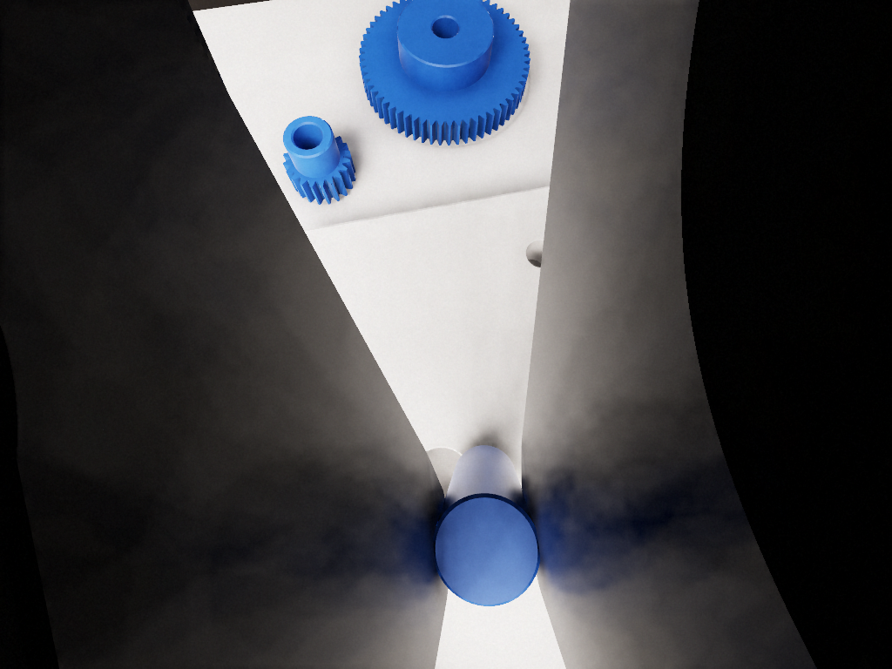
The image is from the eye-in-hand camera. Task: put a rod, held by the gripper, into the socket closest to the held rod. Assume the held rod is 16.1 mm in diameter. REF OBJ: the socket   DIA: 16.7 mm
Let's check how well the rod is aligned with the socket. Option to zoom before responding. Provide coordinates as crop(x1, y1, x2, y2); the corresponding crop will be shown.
crop(320, 330, 580, 590)
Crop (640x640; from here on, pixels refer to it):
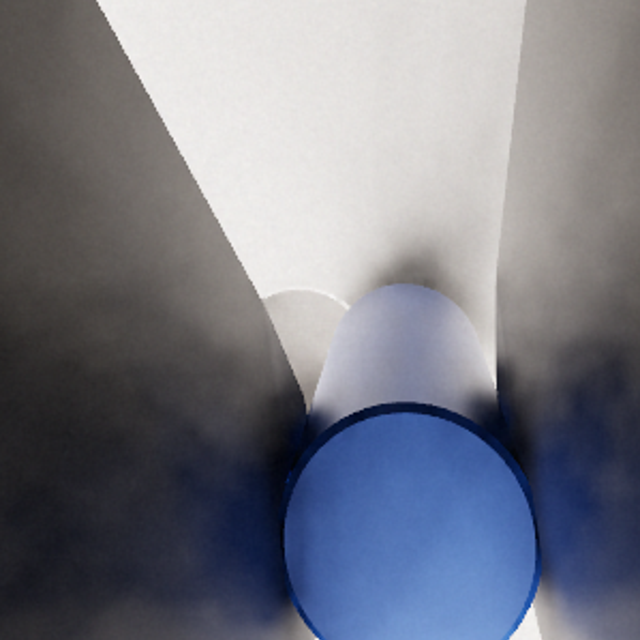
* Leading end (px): x=405, y=360
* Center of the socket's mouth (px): x=299, y=368
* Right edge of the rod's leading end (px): x=482, y=362
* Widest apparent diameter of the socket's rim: 163 px
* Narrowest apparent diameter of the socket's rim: 153 px
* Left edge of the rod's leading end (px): x=329, y=359
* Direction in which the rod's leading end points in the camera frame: [0.08, 0.10, 0.99]
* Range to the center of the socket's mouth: 12.3 cm
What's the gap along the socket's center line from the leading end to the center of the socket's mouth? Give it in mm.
Can't tell exactly when looking along the axis: probably 0 to 9 mm. A side view would settle it.
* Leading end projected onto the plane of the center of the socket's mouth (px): x=401, y=358
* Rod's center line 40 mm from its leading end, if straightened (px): x=466, y=396
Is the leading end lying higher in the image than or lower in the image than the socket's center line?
Higher
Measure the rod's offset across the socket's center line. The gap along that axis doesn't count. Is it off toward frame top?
Yes
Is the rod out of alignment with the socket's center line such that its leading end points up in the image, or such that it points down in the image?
Up
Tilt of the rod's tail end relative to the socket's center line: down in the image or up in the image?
Down
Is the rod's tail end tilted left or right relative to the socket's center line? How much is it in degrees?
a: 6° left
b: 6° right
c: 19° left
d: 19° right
a
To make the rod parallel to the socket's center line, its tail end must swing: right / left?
Right
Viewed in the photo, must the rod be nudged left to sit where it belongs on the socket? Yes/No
Yes
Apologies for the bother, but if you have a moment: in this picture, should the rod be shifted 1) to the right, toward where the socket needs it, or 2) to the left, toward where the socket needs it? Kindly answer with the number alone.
2
